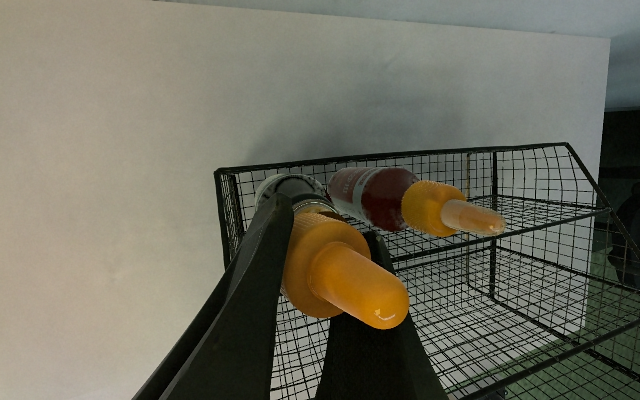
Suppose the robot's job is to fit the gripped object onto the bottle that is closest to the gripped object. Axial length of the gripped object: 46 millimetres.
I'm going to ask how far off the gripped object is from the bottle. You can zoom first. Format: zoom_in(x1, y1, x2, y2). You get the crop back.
zoom_in(180, 140, 440, 400)
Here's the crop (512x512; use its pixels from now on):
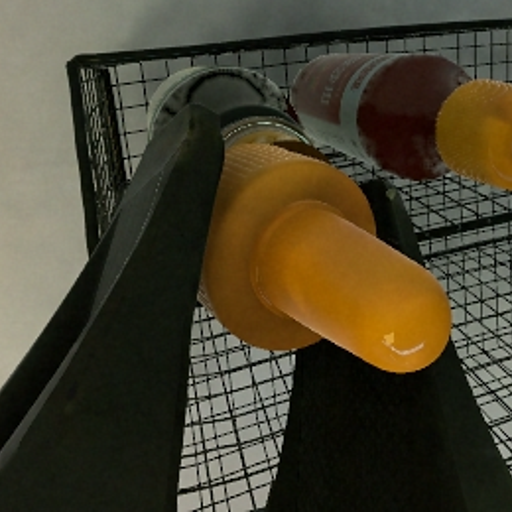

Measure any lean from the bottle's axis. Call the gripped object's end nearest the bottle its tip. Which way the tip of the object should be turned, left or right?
It should be turned to the right.

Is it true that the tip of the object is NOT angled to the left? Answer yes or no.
no

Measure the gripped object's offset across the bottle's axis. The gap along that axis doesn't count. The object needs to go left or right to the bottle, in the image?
Right

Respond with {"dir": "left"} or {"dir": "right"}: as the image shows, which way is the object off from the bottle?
{"dir": "left"}

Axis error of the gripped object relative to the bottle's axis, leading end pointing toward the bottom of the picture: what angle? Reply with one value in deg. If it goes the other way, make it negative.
4.2

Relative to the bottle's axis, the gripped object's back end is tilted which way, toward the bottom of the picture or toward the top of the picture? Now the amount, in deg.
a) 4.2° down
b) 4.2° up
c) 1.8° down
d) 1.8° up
b

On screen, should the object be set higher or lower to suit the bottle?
higher

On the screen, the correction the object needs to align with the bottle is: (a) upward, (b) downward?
(a) upward

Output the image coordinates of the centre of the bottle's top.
(285, 197)

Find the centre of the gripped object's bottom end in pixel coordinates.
(251, 226)

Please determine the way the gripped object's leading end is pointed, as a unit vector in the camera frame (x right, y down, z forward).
[-0.43, -0.04, 0.90]

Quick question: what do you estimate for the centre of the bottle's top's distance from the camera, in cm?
10.0 cm

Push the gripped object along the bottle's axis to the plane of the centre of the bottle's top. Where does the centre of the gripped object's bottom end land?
(240, 210)

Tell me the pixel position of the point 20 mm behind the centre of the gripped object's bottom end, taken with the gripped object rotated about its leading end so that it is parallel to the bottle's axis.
(282, 273)

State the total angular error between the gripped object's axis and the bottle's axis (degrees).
9.9°
